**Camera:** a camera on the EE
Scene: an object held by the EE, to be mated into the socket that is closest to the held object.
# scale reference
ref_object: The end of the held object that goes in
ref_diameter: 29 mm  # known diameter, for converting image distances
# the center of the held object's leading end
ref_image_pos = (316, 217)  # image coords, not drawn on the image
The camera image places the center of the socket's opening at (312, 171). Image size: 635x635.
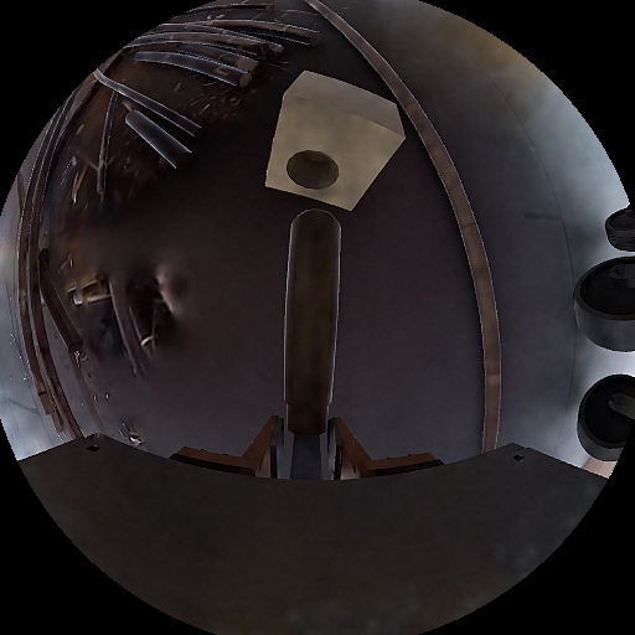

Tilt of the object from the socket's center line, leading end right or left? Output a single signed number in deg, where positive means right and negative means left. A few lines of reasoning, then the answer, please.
Leading end at (316, 217)
50 mm back along its center line: (312, 299)
If it were straight, that would be at (302, 294)
The difference has a component of 11.2 px right
At about 1.92 px/mm, that's 11.2 / 1.92 = 5.8 mm
Its back end leans asin(5.8 / 50) = 7° that way, so its leading end points left
Answer: -7
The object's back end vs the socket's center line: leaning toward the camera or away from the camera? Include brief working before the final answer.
If it were straight, the object would be seen about 51° from end-on
It's seen about 58° from end-on
Its back end leans 58 - 51 = 7° away from the camera, so its leading end points toward the camera
Answer: Away
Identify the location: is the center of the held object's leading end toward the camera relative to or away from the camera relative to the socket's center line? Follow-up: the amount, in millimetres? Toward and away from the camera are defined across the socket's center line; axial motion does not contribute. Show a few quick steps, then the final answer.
Leading end at (316, 217), socket at (312, 171)
Gap along the axis ≈ 25.1 mm
Pushed straight in, it lands at (321, 190)
Its miss has a component of 16.6 px away from the camera
Scale that way ≈ 1.12 px/mm
Offset = 16.6 / 1.12 = 14.8 mm
Answer: 14.8 mm away
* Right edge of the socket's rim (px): (338, 176)
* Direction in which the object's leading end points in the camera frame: [0.04, -0.99, 0.12]
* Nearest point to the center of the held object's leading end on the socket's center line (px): (305, 198)
